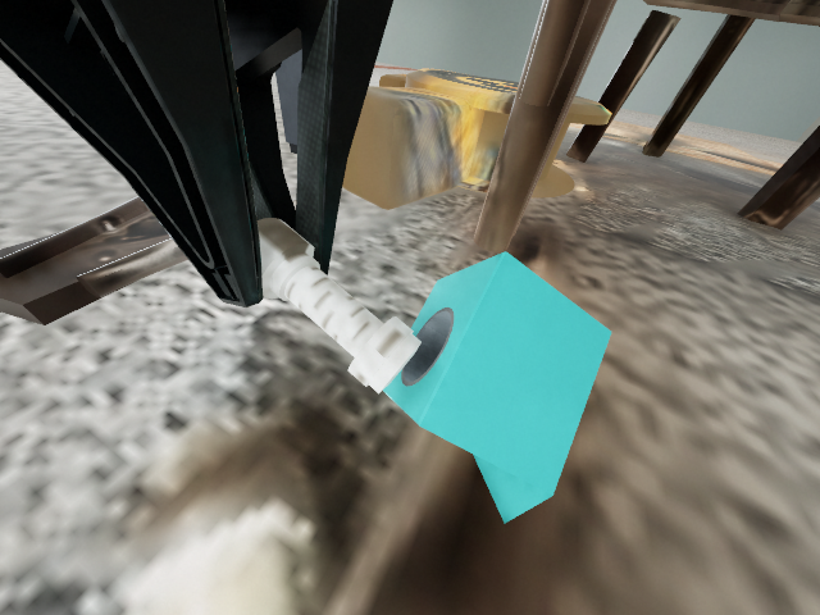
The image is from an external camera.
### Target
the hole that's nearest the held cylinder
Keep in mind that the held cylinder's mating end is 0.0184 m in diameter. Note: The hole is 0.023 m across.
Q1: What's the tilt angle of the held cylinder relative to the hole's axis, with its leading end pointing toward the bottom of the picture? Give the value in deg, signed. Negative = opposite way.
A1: 9.9
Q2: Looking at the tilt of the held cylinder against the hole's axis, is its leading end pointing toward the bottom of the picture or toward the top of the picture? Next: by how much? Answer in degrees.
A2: 9.9 deg down
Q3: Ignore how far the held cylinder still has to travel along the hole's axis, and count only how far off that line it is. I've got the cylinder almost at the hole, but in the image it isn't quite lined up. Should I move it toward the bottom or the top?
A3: top
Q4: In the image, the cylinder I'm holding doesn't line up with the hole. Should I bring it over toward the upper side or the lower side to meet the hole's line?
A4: upper
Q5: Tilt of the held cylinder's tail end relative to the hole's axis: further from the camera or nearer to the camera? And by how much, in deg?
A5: 18.8 deg further
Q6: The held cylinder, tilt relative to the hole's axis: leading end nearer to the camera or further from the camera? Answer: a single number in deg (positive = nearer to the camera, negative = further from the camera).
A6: 18.8
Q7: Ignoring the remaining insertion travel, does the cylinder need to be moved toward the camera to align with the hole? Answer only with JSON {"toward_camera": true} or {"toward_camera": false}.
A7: {"toward_camera": false}
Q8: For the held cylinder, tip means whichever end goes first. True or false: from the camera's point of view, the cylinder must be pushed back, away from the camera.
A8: True
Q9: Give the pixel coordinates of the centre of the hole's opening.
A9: [425, 345]
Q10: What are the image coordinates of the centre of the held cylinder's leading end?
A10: [402, 368]
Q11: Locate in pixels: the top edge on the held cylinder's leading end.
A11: [423, 343]
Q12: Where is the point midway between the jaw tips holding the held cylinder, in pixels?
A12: [281, 281]
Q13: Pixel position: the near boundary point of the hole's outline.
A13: [440, 350]
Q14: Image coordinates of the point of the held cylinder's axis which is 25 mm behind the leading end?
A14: [331, 307]
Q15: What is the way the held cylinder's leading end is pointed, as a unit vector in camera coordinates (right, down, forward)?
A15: [0.77, 0.63, -0.12]
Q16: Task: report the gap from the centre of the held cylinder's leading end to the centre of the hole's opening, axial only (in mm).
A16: 5
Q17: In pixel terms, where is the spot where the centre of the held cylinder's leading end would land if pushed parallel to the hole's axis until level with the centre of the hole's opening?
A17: [417, 377]
